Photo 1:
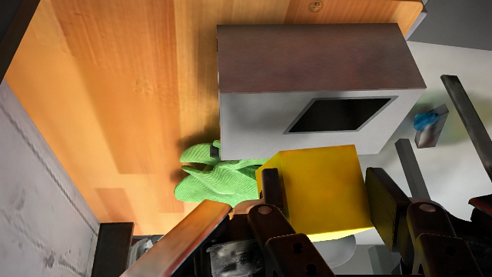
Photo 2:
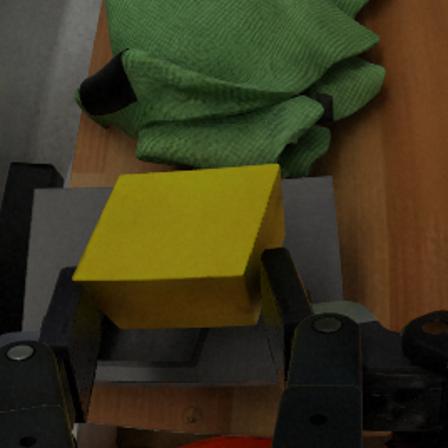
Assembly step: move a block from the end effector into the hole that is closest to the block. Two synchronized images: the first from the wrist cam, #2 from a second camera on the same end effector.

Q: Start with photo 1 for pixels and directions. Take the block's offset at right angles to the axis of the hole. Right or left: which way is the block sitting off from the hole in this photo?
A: left

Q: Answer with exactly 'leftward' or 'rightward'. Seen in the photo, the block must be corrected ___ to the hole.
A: rightward

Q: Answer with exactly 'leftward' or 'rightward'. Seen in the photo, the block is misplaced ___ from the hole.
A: leftward

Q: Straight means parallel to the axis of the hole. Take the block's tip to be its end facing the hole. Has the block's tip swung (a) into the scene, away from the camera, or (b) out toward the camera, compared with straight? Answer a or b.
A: b

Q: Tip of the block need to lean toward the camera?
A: No

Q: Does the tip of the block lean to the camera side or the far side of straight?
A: It leans to the camera side, by 8°.
